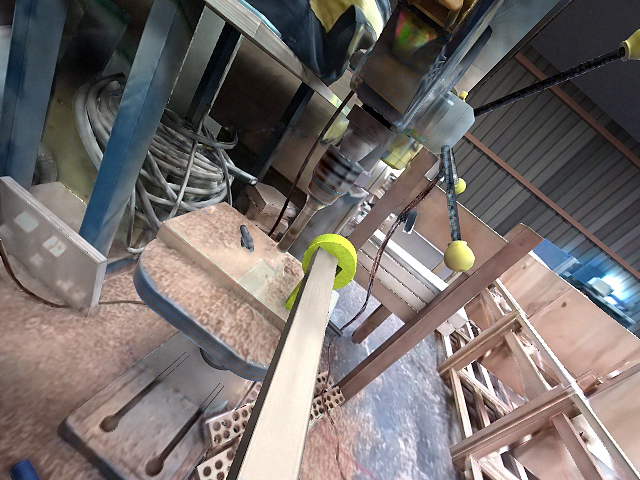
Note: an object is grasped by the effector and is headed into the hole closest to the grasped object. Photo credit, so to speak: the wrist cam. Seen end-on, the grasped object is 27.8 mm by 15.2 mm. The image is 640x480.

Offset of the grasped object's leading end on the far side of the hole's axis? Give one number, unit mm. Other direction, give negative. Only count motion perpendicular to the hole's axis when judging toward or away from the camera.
-11.0

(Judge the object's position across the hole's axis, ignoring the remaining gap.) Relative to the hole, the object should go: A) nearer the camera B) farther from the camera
B

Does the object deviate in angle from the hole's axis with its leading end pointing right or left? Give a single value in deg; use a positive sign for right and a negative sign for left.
-1

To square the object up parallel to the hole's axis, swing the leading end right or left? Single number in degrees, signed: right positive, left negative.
1
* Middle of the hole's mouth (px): (328, 266)

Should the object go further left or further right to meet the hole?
right

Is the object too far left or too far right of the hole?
left
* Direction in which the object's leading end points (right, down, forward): [0.14, -0.37, 0.92]
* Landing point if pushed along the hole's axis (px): (325, 256)

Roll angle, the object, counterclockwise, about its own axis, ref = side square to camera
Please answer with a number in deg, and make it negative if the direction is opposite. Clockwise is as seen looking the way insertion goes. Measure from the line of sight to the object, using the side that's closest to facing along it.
-22
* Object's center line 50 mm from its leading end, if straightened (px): (318, 277)

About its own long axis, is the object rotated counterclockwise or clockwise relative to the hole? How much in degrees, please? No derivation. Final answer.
Counterclockwise, 3°
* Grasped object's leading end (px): (325, 257)
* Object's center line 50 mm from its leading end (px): (319, 277)
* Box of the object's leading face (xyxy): [312, 245, 338, 267]
